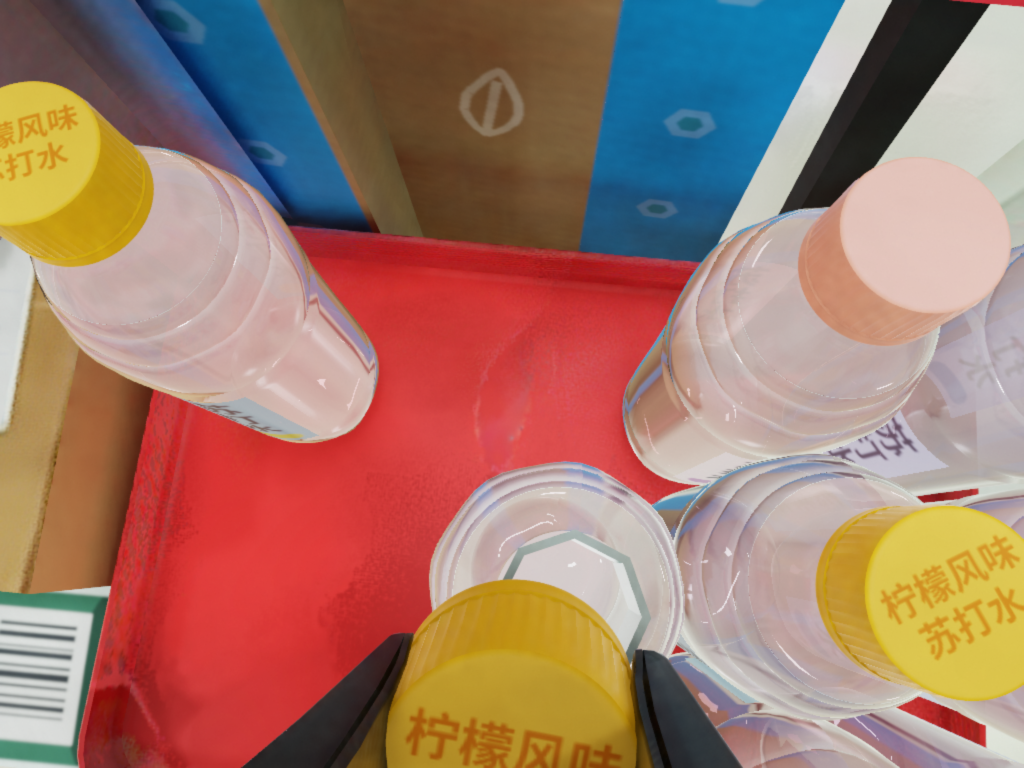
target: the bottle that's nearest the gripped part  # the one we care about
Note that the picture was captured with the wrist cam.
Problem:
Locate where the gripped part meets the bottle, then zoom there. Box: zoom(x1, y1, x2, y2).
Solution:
zoom(380, 368, 780, 768)
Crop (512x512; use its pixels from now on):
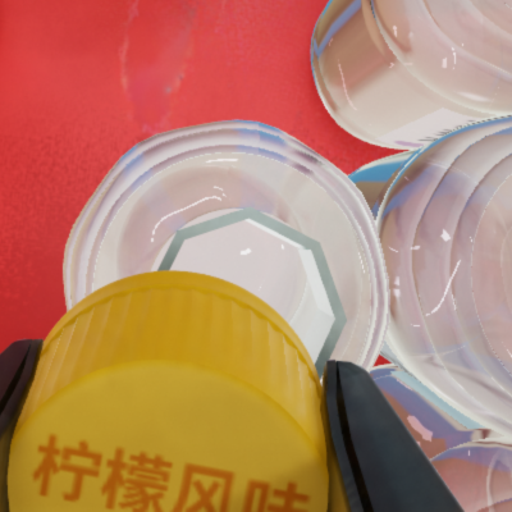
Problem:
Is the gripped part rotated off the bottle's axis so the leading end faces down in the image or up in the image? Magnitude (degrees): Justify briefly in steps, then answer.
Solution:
Leading end at [174, 414]
10 mm back along its center line: [168, 469]
If it were straight, that would be at [172, 435]
The difference has a component of 35.6 px down in the image
At about 11.4 px/mm, that's 35.6 / 11.4 = 3.1 mm
Its rear end leans asin(3.1 / 10) = 18° that way, so its leading end points up in the image
So: Up, 18°
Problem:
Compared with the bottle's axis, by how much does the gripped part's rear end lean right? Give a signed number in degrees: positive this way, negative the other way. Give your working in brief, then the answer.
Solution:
Leading end at [174, 414]
10 mm back along its center line: [168, 469]
If it were straight, that would be at [172, 435]
The difference has a component of 3.7 px left
At about 10.59 px/mm, that's 3.7 / 10.59 = 0.3 mm
Its rear end leans asin(0.3 / 10) = 2° that way, so its leading end points right
So: -2
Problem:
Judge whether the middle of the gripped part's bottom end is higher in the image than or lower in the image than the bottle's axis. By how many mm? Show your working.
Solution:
Leading end at [174, 414], bottle at [244, 311]
Gap along the axis ≈ 18.4 mm
Pushed straight on, it lands at [176, 384]
Its miss has a component of 73.4 px down in the image
Scale that way ≈ 8.4 px/mm
Offset = 73.4 / 8.4 = 8.7 mm
So: Lower, 8.7 mm
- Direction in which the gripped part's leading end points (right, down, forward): [0.06, -0.10, 0.99]
